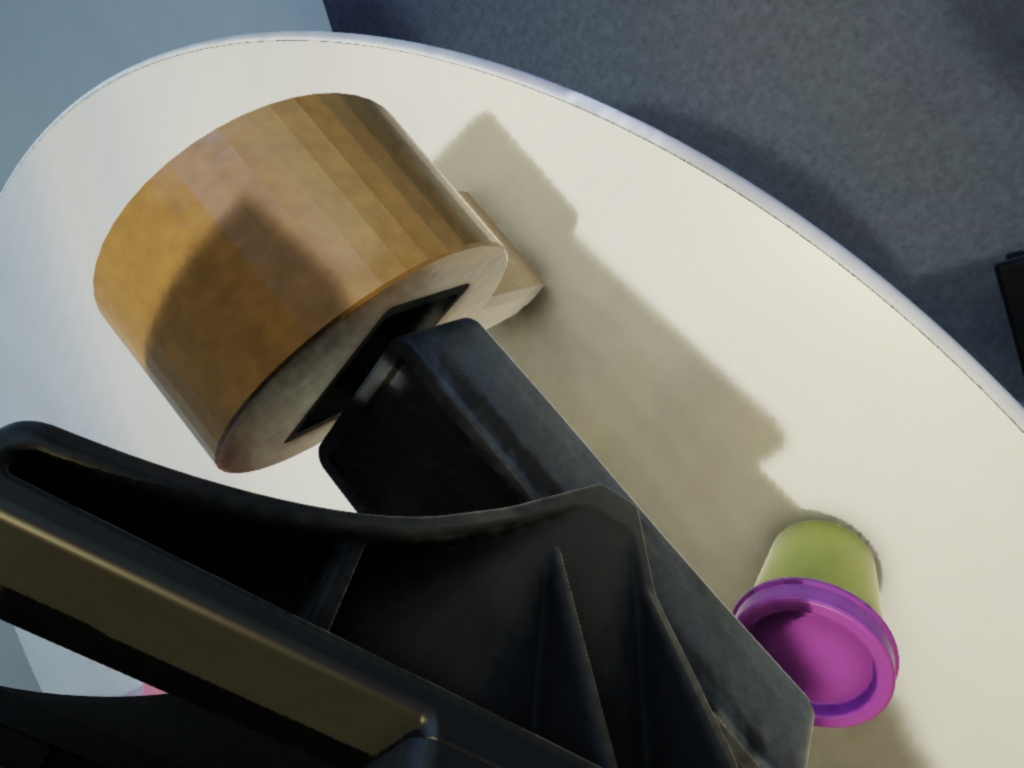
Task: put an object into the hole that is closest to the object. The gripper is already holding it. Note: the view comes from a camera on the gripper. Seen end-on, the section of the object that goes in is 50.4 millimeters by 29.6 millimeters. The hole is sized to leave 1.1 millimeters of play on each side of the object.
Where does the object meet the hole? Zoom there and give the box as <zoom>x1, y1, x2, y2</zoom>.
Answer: <zoom>180, 200, 530, 550</zoom>
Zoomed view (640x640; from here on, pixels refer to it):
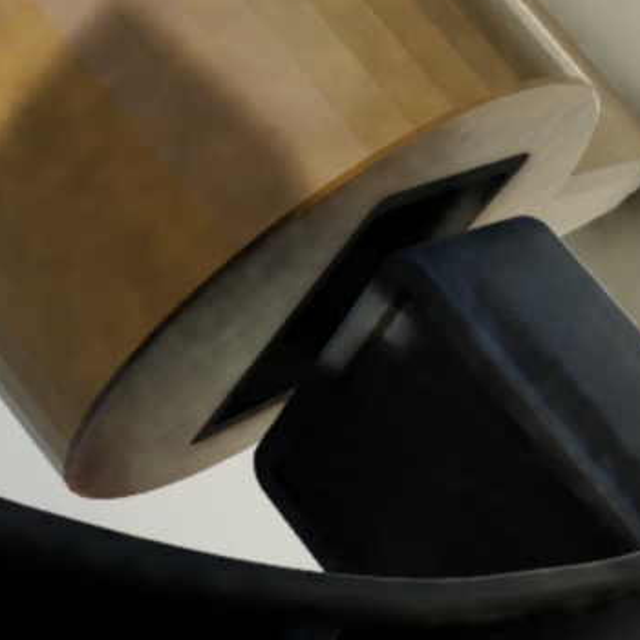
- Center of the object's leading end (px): (383, 331)
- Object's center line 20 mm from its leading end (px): (470, 436)
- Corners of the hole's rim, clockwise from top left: (376, 213), (513, 169), (346, 363), (208, 429)
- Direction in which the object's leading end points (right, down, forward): [-0.65, -0.74, 0.19]
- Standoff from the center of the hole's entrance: 7.9 mm
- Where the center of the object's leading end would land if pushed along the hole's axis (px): (349, 289)
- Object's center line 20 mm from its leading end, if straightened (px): (470, 439)
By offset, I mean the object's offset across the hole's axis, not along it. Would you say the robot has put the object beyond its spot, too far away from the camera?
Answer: No
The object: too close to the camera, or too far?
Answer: Too close
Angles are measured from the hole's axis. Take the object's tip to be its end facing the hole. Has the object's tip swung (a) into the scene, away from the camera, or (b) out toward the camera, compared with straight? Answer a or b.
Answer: a
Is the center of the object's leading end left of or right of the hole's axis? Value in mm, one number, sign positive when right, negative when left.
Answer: -0.1
